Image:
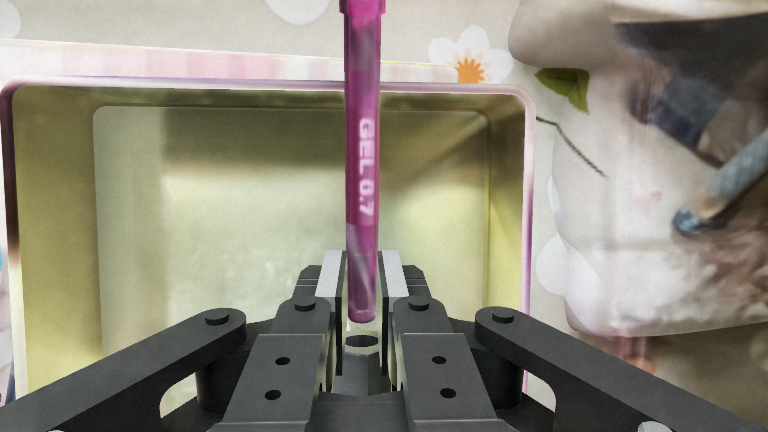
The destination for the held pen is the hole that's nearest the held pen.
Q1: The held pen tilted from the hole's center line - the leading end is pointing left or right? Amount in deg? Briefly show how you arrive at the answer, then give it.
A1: Leading end at (361, 318)
50 mm back along its center line: (362, 168)
If it were straight, that would be at (361, 164)
The difference has a component of 0.9 px right
At about 3.27 px/mm, that's 0.9 / 3.27 = 0.3 mm
Its rear end leans asin(0.3 / 50) = 0° that way
Answer: 0 degrees
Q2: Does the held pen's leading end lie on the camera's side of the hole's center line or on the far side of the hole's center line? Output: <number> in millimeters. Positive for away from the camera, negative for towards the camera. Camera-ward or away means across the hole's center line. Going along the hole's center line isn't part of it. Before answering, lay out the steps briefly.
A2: Leading end at (361, 318), hole at (361, 340)
Gap along the axis ≈ 6.9 mm
Pushed straight in, it lands at (361, 338)
Its miss has a component of 1.9 px away from the camera
Scale that way ≈ 1.03 px/mm
Offset = 1.9 / 1.03 = 1.8 mm
Answer: 1.8
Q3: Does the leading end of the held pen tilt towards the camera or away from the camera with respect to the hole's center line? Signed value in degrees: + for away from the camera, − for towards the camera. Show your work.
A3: If it were straight, the held pen would be seen about 73° from end-on
It's seen about 60° from end-on
Its rear end leans 73 - 60 = 13° towards the camera, so its leading end points away from the camera
Answer: 13
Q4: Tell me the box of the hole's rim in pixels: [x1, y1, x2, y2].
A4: [342, 334, 379, 347]
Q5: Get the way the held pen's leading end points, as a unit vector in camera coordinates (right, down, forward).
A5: [-0.02, 0.95, 0.32]
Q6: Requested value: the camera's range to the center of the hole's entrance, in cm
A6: 16.4 cm
